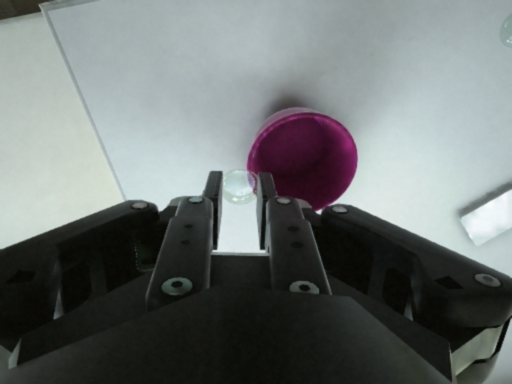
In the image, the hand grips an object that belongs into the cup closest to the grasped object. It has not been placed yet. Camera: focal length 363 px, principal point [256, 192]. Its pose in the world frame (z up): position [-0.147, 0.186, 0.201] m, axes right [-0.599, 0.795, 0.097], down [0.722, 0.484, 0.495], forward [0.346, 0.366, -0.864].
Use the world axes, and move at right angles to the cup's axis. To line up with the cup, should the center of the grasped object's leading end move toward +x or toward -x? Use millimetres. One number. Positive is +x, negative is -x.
-19

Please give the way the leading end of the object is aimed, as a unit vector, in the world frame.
[-0.12, -0.01, -0.99]

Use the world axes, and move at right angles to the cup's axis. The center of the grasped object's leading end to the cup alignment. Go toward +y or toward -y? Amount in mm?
27 mm +y

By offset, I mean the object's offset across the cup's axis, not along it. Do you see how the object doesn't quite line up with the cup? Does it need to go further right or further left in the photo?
It needs to go further right.

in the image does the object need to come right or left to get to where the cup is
right

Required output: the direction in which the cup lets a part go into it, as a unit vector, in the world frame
[0.00, 0.00, -1.00]

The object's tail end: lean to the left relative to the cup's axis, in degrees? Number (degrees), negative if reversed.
5

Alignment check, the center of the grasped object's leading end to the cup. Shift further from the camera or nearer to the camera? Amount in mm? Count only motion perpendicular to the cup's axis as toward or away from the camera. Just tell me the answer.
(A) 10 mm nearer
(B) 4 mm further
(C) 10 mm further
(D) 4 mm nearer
C

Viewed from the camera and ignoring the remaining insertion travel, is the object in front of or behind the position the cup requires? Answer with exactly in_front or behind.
in_front
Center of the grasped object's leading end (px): [239, 183]
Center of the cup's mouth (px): [302, 168]
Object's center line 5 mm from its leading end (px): [239, 189]
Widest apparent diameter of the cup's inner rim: 106 px
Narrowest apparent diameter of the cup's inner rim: 91 px
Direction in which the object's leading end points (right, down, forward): [-0.03, -0.58, 0.81]
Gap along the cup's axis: 16 mm
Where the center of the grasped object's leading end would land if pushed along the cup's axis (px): [238, 169]
